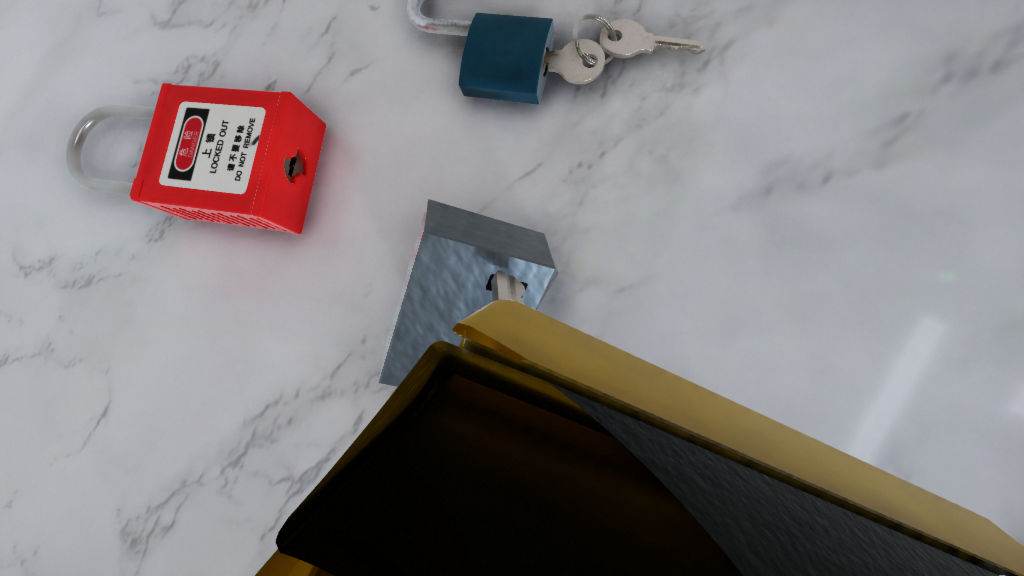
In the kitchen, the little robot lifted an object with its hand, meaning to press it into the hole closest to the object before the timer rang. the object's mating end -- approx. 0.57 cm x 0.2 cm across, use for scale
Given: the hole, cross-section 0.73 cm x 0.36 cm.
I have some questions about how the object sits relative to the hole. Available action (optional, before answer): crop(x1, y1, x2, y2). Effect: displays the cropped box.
crop(450, 220, 550, 320)
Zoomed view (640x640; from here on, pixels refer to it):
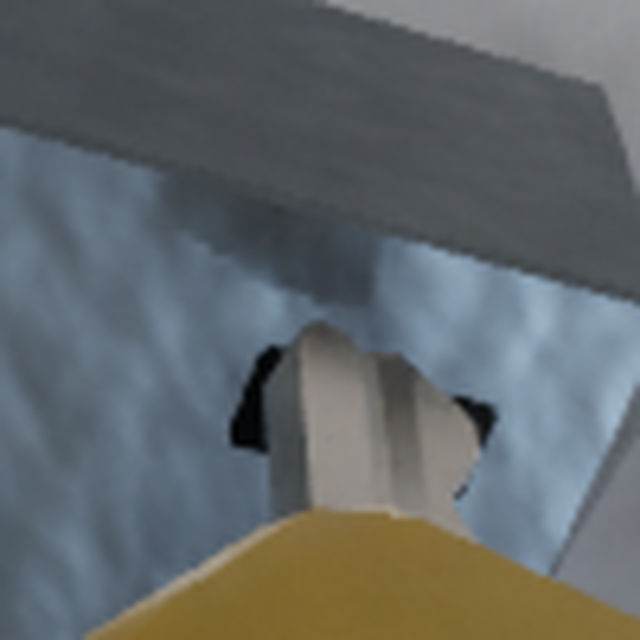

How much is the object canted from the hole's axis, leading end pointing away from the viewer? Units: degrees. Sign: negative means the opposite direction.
0

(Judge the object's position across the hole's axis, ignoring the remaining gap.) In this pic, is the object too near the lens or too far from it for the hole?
Too near

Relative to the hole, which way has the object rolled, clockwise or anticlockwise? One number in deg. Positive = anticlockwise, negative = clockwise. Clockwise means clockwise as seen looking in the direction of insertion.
-7

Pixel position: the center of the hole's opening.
(362, 425)

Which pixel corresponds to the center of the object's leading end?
(353, 355)

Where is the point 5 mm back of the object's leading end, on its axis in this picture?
(366, 455)

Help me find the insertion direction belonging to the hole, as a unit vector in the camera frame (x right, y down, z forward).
[-0.09, -0.54, 0.84]

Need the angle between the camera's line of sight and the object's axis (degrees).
32

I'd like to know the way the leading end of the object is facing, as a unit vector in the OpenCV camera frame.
[-0.08, -0.55, 0.83]

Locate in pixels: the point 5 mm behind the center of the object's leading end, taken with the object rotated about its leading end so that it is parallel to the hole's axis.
(367, 453)

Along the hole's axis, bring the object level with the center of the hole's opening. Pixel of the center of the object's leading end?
(347, 318)
